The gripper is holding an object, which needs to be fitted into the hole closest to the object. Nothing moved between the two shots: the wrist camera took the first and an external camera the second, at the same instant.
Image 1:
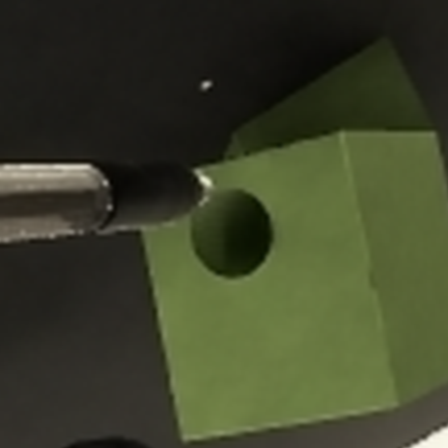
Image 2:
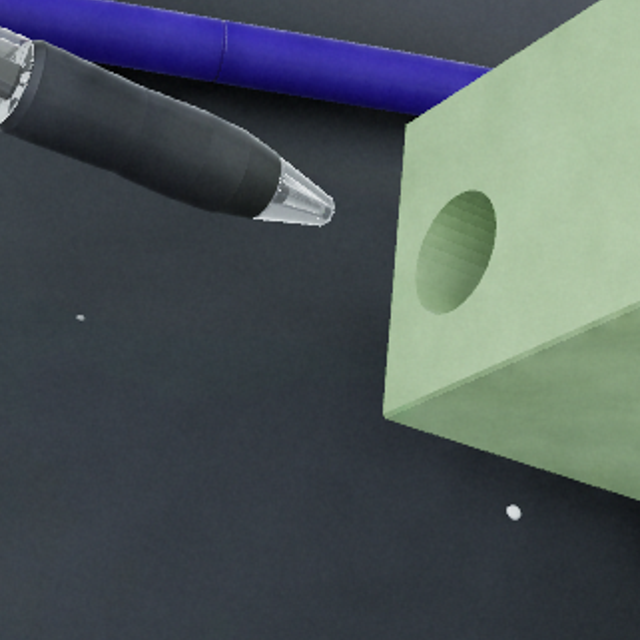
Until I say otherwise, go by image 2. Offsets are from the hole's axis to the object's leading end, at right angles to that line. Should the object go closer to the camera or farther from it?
Closer
